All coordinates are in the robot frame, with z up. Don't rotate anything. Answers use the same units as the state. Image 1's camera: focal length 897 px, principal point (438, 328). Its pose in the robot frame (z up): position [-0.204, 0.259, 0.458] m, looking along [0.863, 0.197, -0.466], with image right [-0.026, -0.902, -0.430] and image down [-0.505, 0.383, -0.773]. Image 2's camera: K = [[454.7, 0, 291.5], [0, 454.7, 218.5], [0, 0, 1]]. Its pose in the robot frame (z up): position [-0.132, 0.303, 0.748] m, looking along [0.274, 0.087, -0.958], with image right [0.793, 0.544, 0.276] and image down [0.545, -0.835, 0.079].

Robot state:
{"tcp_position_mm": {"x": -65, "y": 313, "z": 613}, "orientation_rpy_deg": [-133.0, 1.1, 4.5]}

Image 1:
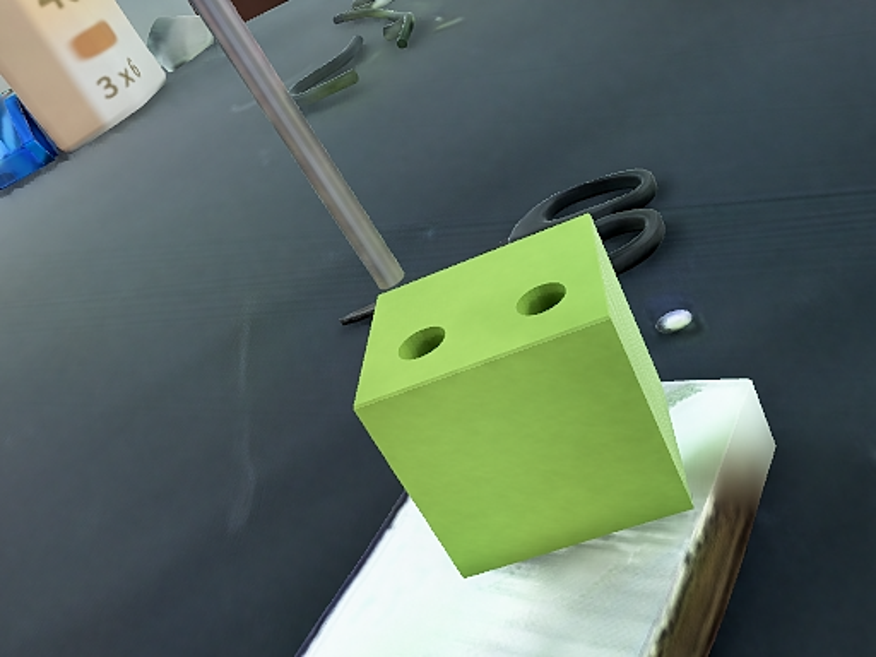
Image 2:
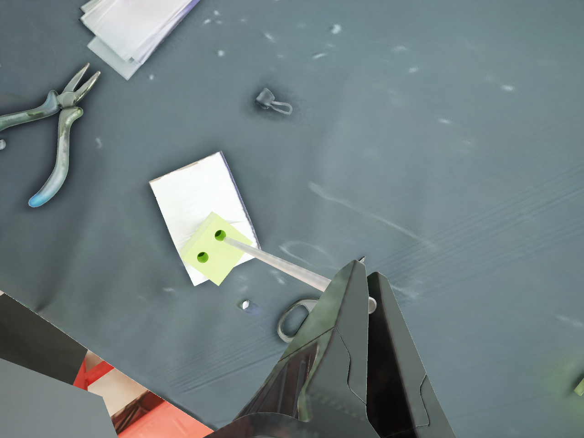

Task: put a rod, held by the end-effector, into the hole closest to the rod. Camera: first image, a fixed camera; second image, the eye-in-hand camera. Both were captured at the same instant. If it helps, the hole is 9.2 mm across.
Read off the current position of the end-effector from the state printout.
{"x": -65, "y": 313, "z": 613}
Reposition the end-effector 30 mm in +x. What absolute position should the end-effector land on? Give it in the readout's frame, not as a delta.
{"x": -35, "y": 313, "z": 613}
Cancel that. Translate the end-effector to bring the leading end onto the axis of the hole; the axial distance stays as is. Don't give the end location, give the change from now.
{"x": -4, "y": 0, "z": 0}
